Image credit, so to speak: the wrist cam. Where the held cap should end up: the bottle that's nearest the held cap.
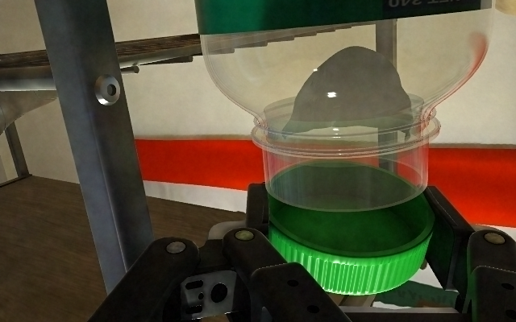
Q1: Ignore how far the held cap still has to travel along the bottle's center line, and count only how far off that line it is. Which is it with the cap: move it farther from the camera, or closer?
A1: Move it closer to the camera, 11 mm.

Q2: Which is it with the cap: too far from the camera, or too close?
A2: Too far from the camera, 11 mm.

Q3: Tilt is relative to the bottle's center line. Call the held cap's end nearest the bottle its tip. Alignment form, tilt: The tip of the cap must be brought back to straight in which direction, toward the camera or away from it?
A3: The tip must be brought back 10° away from the camera.

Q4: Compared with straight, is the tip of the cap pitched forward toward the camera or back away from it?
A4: The tip is pitched forward toward the camera.

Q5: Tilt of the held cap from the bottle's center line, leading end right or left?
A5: right
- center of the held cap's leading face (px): (345, 200)
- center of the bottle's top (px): (343, 179)
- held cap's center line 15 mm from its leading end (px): (341, 234)
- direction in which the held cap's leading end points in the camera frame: [0.01, -0.88, -0.48]
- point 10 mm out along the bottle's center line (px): (344, 208)
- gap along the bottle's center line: 0.012 m
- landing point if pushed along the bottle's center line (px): (344, 168)
